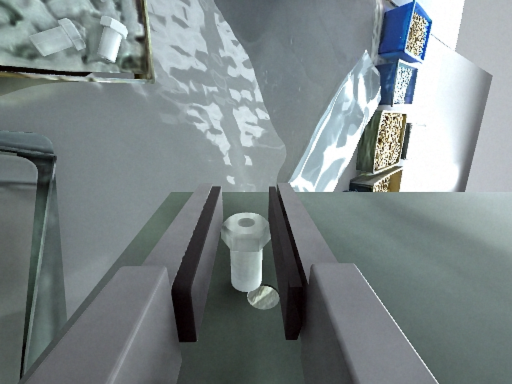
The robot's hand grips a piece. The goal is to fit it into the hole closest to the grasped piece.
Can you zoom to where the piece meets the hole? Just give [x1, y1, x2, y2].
[170, 220, 300, 350]
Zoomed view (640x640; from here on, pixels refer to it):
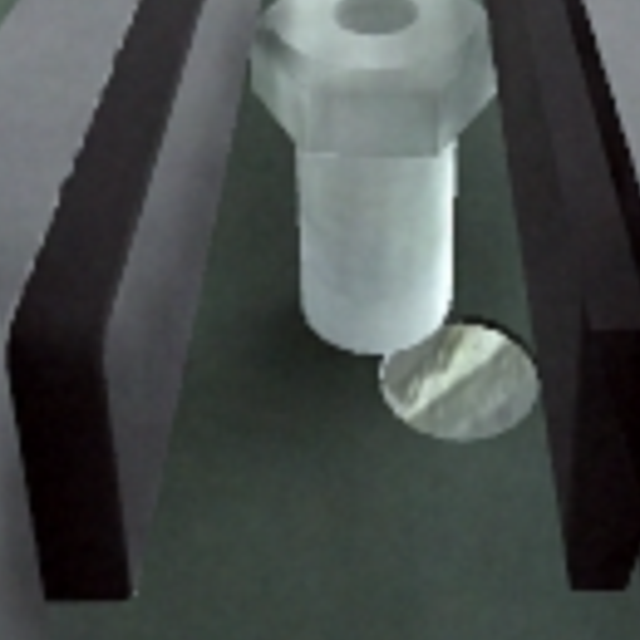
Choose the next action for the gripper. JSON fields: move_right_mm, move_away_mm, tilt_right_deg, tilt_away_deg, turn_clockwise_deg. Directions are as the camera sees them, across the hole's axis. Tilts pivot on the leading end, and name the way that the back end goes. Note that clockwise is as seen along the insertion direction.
{"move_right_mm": 6.1, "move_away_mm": -4.9, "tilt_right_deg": -1, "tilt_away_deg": 0, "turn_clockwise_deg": 0}
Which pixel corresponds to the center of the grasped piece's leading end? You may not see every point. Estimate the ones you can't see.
(376, 303)
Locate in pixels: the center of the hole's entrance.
(460, 374)
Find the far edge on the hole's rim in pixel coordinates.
(457, 314)
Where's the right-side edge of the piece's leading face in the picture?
(450, 303)
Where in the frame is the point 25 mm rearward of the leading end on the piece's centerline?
(375, 12)
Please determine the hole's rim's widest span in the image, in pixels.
159 px
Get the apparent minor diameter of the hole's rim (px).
126 px
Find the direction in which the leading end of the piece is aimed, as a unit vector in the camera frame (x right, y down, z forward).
[-0.01, 0.92, 0.40]
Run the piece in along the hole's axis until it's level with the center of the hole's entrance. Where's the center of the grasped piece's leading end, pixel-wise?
(376, 322)
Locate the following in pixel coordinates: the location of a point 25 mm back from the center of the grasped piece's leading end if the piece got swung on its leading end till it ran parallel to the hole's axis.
(371, 11)
